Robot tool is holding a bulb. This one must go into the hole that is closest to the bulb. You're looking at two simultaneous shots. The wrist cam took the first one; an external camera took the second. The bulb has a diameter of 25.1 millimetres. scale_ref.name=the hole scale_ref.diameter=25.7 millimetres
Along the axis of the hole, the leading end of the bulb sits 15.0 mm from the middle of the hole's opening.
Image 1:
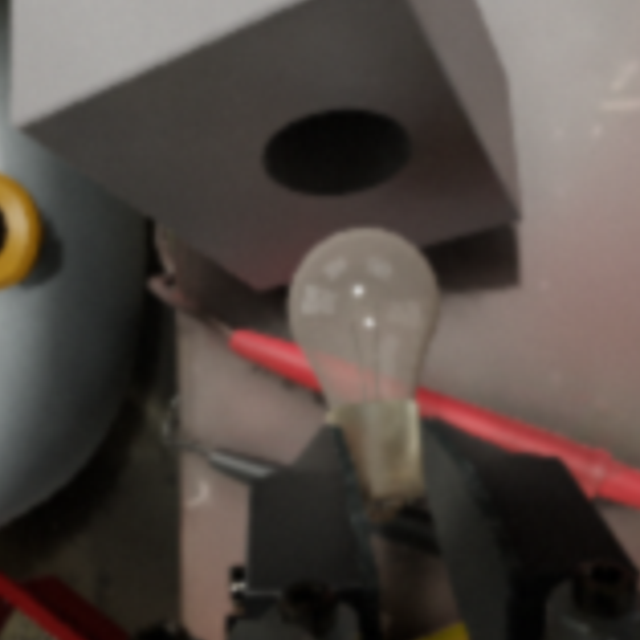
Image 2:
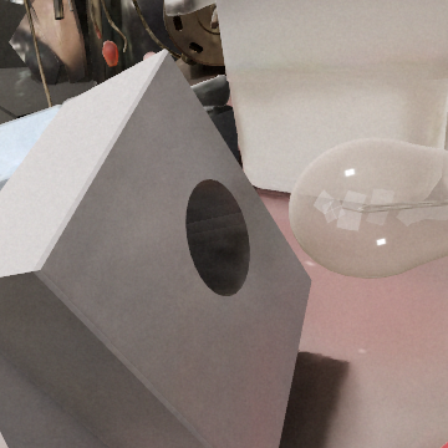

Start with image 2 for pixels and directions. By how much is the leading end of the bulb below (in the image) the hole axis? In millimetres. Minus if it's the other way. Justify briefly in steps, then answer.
Leading end at (291, 214), hole at (220, 237)
Gap along the axis ≈ 15.0 mm
Pushed straight in, it lands at (222, 228)
Its miss has a component of 8.5 px up in the image
Scale that way ≈ 4.56 px/mm
Offset = 8.5 / 4.56 = 1.9 mm
Answer: -1.9
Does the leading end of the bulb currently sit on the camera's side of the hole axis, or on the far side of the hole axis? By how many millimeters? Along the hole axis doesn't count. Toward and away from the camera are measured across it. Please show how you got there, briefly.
Image 2: leading end at (291, 214), hole at (220, 237)
Image 1: leading end at (356, 233), hole at (336, 156)
Let g be the gap along the axis, d the offset away from image 2's camera, and s the offset downward in image 2
s ≈ -1.9 mm
In image 2 it looks 14.0 mm out along the axis: 0.88 g + 0.48 d = 14.0
In image 1 it looks 2.4 mm across the axis (right is positive): 0.95 d - 0.32 s = 2.4
Solving: g = 14.9 mm, d = 1.9 mm
Answer: far side, 1.9 mm
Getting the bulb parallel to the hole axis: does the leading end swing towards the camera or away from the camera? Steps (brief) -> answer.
Leading end at (291, 214)
20 mm back along its center line: (417, 204)
If it were straight, that would be at (413, 190)
The difference has a component of 1.8 px away from the camera
At about 1.42 px/mm, that's 1.8 / 1.42 = 1.3 mm
Its rear end leans asin(1.3 / 20) = 4° that way, so its leading end points towards the camera
Answer: away
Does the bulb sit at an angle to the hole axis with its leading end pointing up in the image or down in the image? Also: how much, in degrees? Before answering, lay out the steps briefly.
Leading end at (291, 214)
20 mm back along its center line: (417, 204)
If it were straight, that would be at (413, 190)
The difference has a component of 14.5 px down in the image
At about 5.93 px/mm, that's 14.5 / 5.93 = 2.4 mm
Its rear end leans asin(2.4 / 20) = 7° that way, so its leading end points up in the image
Answer: up, 7°
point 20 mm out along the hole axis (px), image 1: (344, 265)
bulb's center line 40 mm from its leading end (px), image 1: (378, 470)
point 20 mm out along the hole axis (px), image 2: (317, 219)
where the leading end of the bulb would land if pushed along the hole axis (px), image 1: (350, 151)
